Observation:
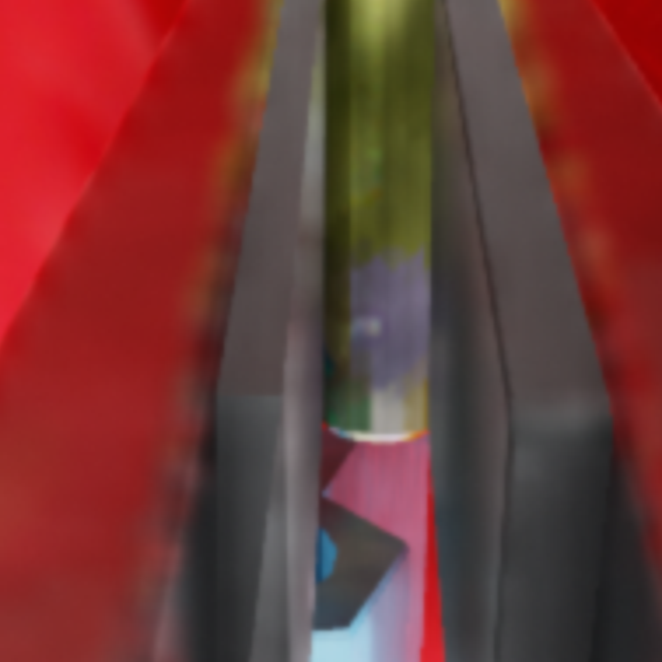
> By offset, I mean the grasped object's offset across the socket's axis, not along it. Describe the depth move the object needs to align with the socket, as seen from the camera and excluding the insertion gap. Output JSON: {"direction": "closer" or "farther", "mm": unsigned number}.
{"direction": "closer", "mm": 6.6}

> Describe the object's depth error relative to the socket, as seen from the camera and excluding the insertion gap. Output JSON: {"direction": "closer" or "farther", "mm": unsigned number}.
{"direction": "farther", "mm": 6.6}

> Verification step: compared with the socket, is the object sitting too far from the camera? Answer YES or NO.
YES

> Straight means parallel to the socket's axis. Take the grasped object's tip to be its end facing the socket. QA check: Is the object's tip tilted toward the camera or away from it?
The tip is tilted 9° toward the camera.

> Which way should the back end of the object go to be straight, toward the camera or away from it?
Toward the camera, by 9°.

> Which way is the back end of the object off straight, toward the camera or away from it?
Away from the camera, by 9°.

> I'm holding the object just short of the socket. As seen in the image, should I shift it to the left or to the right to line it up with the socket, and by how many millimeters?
To the left, 9.2 mm
